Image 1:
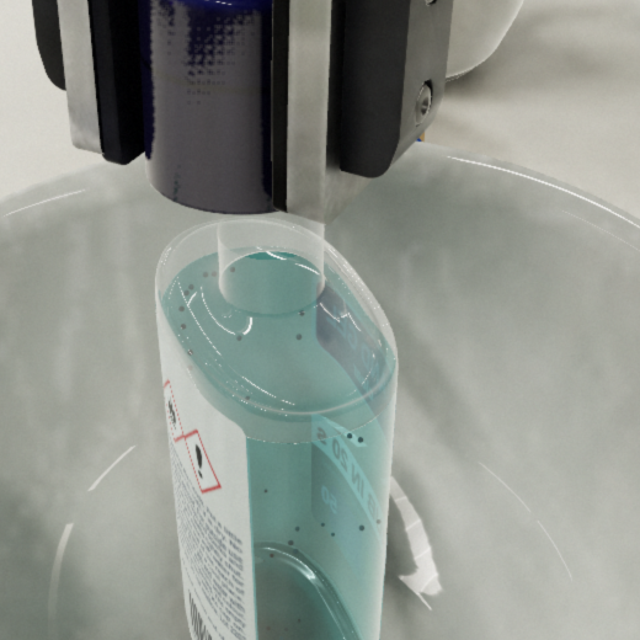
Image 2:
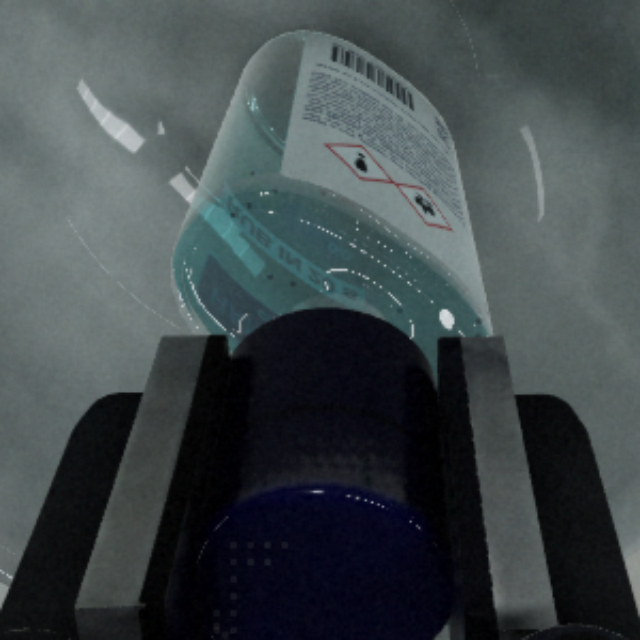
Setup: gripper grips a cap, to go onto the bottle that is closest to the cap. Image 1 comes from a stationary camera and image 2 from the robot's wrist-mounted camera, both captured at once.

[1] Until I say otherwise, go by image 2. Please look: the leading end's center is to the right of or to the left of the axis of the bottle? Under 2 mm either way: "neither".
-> neither

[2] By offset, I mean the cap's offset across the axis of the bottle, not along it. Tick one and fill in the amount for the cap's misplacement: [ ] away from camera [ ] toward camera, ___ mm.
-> Toward camera, 7.4 mm

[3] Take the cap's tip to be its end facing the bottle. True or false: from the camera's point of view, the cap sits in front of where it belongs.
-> True

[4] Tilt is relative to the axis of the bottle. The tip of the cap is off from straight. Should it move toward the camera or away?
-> away

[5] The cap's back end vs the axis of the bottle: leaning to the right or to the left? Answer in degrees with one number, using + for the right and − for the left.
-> 1
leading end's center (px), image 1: (239, 172)
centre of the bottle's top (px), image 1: (270, 281)
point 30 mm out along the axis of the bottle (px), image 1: (265, 96)
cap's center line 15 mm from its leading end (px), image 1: (241, 60)
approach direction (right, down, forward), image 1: [0.01, 0.80, 0.60]
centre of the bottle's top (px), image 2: (336, 344)
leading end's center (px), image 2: (328, 394)
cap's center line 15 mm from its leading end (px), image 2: (324, 497)
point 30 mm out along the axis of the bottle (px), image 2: (328, 495)
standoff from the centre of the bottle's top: 22.5 mm
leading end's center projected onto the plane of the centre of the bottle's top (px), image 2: (334, 295)
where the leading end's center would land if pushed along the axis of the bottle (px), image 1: (245, 309)

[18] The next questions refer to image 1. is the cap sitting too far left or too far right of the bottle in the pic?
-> too far left

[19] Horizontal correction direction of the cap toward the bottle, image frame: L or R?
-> R
